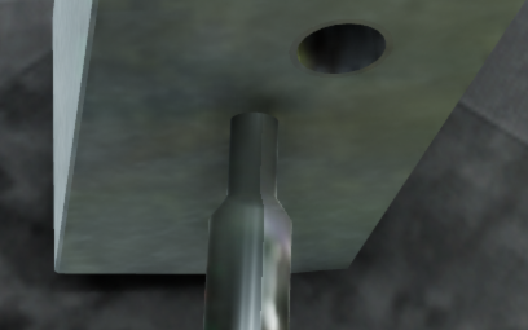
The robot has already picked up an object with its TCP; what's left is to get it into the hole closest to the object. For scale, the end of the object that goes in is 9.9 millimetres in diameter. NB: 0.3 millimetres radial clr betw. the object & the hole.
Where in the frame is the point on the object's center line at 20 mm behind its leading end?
(248, 277)
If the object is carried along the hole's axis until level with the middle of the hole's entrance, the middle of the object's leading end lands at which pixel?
(252, 99)
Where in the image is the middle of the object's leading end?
(254, 121)
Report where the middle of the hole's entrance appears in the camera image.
(341, 49)
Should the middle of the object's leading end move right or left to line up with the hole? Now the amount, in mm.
Right, 11.4 mm
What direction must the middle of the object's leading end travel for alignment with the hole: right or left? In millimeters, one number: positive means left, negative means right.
-11.4
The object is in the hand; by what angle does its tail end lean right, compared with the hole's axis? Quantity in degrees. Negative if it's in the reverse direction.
-7
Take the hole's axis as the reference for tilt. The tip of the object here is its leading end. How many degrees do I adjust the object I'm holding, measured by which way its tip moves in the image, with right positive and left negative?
-7°
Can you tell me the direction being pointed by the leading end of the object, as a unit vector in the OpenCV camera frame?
[0.02, -0.94, 0.33]
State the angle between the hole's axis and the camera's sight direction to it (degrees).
57°
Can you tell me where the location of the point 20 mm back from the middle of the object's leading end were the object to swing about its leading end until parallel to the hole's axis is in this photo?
(268, 270)
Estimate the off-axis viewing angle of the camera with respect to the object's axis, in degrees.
67°
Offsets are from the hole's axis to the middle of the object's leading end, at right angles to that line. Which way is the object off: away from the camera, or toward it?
away
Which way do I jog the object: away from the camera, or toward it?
toward
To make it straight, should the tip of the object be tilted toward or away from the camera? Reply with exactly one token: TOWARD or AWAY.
AWAY
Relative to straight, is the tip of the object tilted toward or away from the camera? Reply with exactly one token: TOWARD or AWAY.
TOWARD
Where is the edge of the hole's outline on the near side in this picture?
(340, 23)
